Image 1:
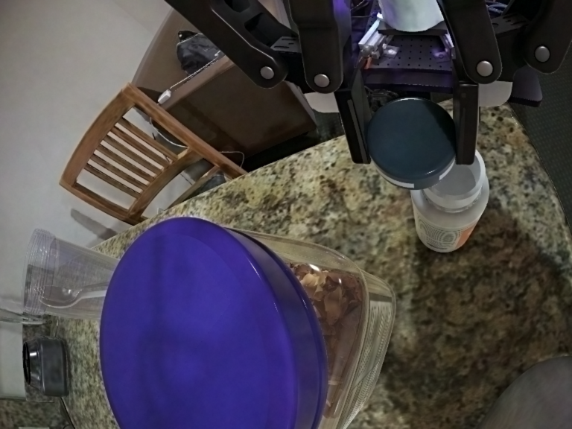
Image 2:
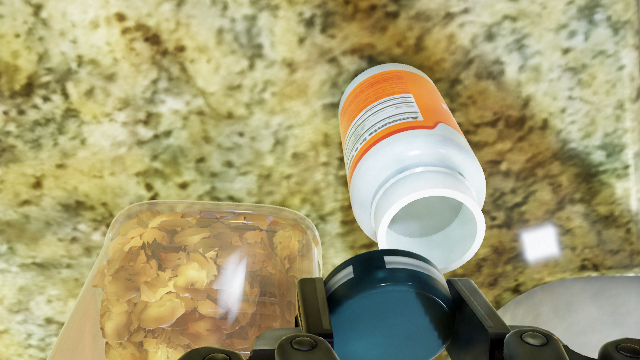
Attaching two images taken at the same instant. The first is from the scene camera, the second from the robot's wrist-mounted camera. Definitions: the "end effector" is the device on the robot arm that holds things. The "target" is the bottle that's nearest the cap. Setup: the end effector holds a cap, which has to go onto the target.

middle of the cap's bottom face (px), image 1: (413, 149)
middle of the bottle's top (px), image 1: (452, 167)
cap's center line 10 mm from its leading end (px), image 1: (411, 137)
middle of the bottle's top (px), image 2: (431, 234)
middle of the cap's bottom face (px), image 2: (382, 296)
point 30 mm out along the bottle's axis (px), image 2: (452, 295)
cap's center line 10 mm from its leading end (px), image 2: (387, 322)
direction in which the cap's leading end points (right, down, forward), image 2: [-0.06, -0.56, 0.83]
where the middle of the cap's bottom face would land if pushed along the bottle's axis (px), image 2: (372, 245)
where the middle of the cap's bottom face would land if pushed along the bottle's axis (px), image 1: (416, 174)
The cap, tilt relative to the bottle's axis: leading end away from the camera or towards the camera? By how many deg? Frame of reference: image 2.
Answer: towards, 4°
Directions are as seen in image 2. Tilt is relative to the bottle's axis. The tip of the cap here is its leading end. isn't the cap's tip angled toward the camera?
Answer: yes
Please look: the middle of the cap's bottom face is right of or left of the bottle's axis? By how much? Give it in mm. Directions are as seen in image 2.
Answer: left, 20.0 mm
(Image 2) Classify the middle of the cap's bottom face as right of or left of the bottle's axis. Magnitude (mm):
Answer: left, 20.0 mm
